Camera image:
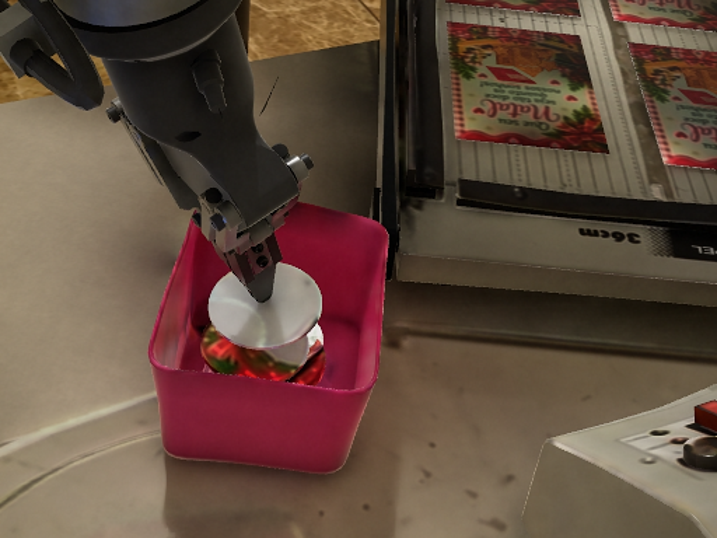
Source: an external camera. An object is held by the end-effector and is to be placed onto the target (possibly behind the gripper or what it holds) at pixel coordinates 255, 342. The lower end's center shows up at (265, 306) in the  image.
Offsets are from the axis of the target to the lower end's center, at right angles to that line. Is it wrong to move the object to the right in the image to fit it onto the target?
Yes
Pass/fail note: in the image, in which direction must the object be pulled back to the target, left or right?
Left
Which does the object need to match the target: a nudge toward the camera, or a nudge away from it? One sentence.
It needs a nudge away from the camera.
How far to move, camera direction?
5.7 mm away from the camera.
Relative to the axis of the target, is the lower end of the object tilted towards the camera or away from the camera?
away
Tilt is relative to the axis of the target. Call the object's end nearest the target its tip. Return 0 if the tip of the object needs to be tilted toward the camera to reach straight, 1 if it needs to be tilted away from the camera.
0
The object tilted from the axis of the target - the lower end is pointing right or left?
right
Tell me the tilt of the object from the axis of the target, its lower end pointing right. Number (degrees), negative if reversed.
5
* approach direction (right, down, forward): [-0.10, 0.75, 0.66]
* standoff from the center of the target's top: 30.0 mm
